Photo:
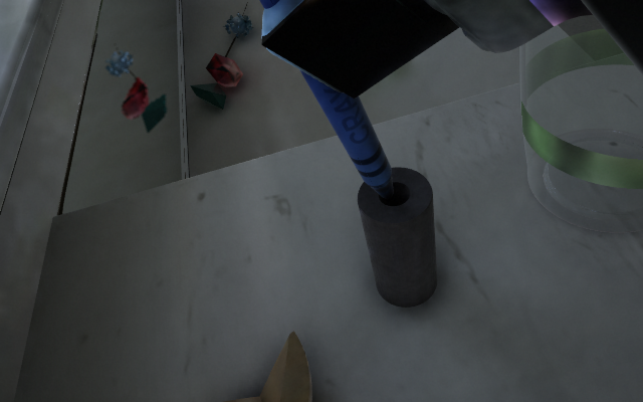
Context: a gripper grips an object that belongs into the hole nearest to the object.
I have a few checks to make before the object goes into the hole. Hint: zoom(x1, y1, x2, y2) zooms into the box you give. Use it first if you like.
zoom(320, 80, 480, 240)
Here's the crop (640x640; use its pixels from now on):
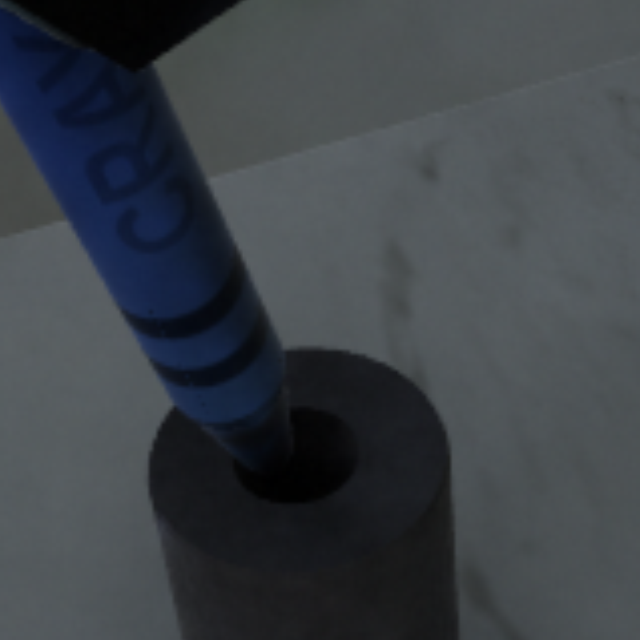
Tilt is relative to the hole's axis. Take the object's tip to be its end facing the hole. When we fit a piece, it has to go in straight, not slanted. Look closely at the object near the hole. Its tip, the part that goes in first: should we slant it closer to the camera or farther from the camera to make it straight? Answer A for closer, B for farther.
A
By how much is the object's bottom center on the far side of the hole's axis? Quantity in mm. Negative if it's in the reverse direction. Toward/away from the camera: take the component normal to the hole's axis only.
-2.6
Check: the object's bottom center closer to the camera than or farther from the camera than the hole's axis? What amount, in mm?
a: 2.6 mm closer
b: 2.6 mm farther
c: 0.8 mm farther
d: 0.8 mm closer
a
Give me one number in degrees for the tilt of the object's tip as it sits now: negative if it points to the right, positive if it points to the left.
-9°
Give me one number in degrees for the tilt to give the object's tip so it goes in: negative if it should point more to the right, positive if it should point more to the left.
+9°
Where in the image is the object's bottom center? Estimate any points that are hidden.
(269, 454)
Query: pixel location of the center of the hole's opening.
(295, 455)
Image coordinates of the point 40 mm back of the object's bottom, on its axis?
(95, 116)
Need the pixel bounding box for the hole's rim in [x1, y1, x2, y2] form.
[232, 408, 359, 503]
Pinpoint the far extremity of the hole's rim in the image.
(288, 408)
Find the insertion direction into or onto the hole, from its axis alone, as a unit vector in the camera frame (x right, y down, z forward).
[0.20, 0.64, 0.74]
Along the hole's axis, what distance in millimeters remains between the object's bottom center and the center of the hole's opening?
3.4 mm
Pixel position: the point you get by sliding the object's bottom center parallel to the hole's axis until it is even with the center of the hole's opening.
(274, 486)
